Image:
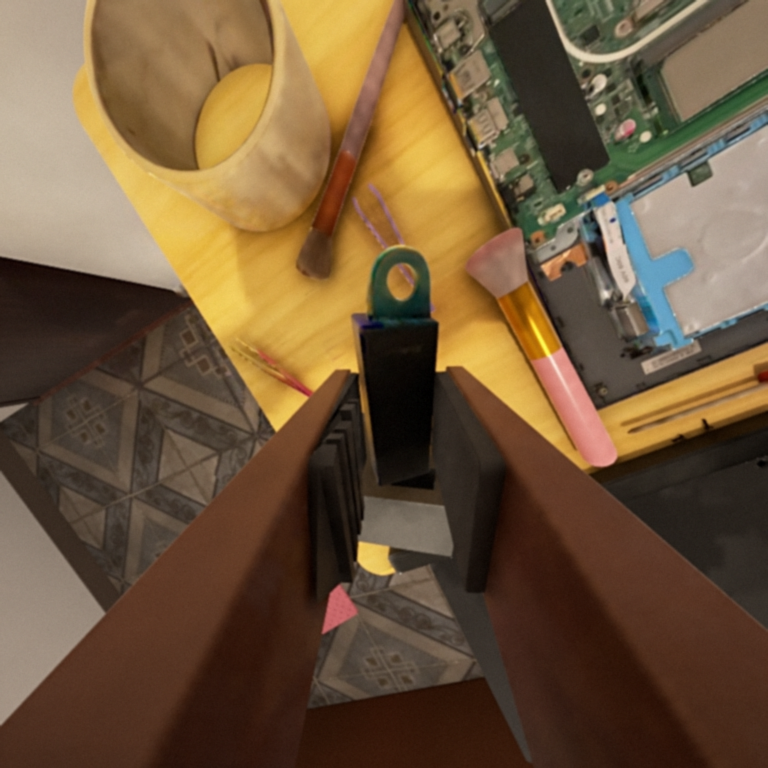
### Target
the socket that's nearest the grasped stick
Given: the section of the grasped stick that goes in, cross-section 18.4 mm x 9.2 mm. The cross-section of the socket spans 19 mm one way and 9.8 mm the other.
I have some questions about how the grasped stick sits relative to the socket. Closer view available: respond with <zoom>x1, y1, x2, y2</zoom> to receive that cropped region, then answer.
<zoom>220, 290, 510, 580</zoom>
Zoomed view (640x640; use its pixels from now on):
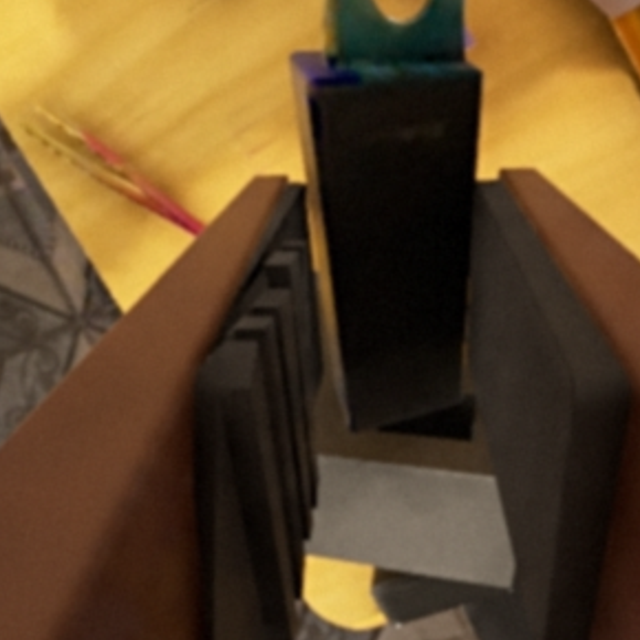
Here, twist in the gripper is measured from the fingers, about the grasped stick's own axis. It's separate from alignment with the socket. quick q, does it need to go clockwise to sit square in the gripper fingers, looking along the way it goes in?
yes
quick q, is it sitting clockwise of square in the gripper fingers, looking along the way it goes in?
no
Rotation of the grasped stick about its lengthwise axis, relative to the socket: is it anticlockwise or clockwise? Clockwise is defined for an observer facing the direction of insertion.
Anticlockwise
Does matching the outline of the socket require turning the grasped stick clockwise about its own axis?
Yes
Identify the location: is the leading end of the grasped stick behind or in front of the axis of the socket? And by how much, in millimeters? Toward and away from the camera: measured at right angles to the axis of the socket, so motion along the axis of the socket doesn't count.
6 mm in front
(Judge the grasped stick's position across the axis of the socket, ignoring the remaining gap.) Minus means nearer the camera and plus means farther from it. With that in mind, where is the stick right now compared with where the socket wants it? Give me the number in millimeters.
-6 mm
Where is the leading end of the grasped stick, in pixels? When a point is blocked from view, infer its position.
(398, 396)
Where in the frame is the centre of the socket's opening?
(421, 411)
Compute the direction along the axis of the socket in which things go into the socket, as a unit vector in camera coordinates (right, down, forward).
[0.06, 0.84, 0.55]
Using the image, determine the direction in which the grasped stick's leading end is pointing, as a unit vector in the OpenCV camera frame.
[0.05, 0.83, 0.55]
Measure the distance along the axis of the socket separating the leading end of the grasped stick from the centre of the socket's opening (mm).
12
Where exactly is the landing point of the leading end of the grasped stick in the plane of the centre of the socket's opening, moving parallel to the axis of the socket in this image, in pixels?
(399, 443)
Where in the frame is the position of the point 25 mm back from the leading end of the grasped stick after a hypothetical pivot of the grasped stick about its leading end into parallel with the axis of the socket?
(394, 274)
